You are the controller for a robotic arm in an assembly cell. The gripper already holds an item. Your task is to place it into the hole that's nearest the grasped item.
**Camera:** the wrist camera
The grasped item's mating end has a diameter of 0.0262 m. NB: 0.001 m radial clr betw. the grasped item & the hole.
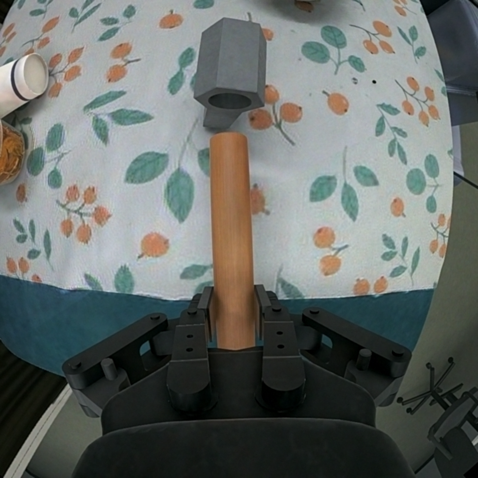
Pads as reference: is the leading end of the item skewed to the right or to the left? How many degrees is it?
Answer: 0 deg
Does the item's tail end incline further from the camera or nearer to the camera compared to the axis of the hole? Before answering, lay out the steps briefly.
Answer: If it were straight, the item would be seen about 77° from end-on
It's seen about 69° from end-on
Its tail end leans 77 - 69 = 8° nearer to the camera, so its leading end points further from the camera
Final answer: nearer
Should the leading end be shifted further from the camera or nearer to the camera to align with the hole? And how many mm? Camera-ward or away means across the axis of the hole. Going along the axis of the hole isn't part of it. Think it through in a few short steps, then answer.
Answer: Leading end at (228, 138), hole at (229, 101)
Gap along the axis ≈ 22.3 mm
Pushed straight in, it lands at (230, 108)
Its miss has a component of 6.2 px further from the camera
Scale that way ≈ 0.53 px/mm
Offset = 6.2 / 0.53 = 11.7 mm
Final answer: nearer, 11.7 mm
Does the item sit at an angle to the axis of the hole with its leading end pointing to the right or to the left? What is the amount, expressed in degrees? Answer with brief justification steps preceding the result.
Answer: Leading end at (228, 138)
50 mm back along its center line: (230, 213)
If it were straight, that would be at (224, 212)
The difference has a component of 6.3 px to the right
At about 1.54 px/mm, that's 6.3 / 1.54 = 4.1 mm
Its tail end leans asin(4.1 / 50) = 5° that way, so its leading end points to the left
Final answer: left, 5 deg
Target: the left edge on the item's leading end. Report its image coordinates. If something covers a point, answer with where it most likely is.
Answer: (208, 139)
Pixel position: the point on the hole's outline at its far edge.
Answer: (229, 109)
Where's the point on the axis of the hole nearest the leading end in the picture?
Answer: (227, 134)
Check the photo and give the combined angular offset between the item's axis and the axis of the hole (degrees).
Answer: 9 deg
